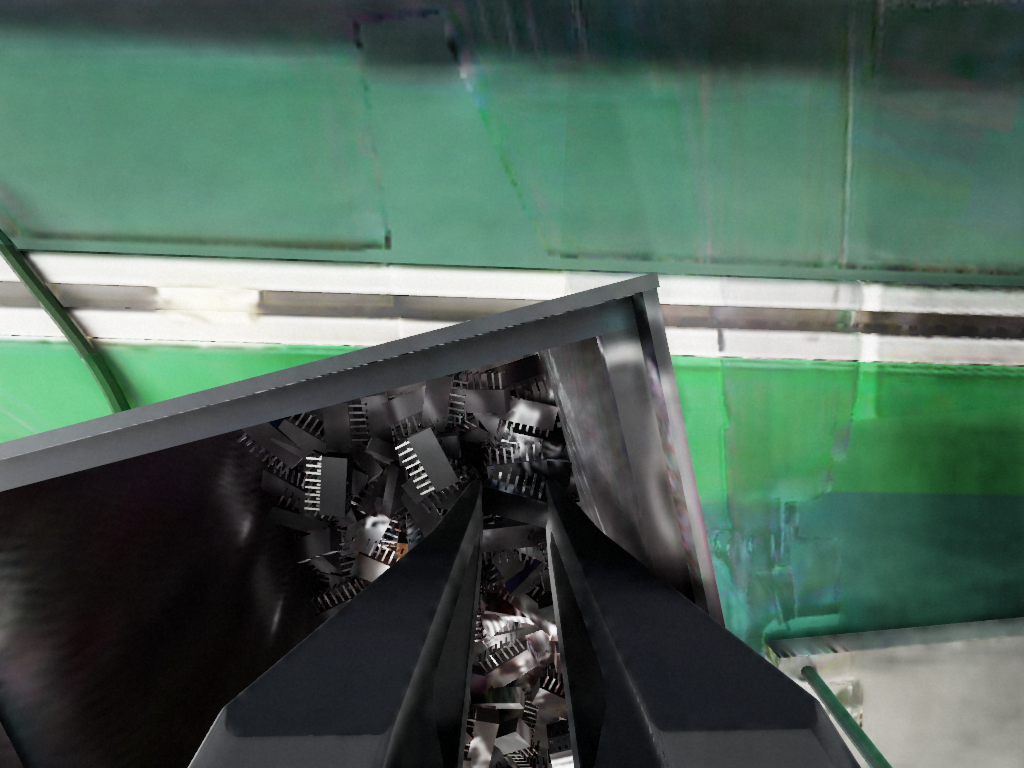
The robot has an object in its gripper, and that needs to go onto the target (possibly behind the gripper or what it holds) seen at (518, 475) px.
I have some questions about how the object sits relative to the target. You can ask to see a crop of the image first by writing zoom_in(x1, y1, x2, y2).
zoom_in(460, 430, 580, 550)
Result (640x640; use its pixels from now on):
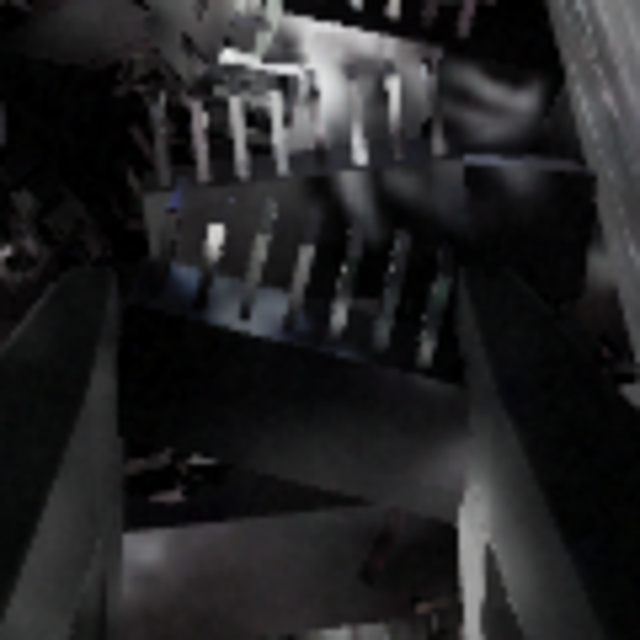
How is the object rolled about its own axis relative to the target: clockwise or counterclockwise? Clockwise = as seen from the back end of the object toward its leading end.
Clockwise
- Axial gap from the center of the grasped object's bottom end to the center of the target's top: 13 mm
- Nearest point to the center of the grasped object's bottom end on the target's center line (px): [320, 323]
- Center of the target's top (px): [310, 240]
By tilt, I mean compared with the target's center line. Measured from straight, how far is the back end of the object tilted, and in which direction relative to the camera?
7°, away from the camera
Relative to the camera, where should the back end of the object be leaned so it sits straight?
Toward the camera
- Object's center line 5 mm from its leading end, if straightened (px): [316, 359]
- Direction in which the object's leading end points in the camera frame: [0.12, -0.26, 0.96]
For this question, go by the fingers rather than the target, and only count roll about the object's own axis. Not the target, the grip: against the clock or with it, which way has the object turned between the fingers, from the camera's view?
with
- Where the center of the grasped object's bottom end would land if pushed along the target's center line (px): [303, 238]
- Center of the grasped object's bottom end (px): [312, 321]
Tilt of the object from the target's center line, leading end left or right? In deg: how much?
10 degrees right
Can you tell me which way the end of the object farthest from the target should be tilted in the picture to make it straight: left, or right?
Right
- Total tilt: 12 degrees
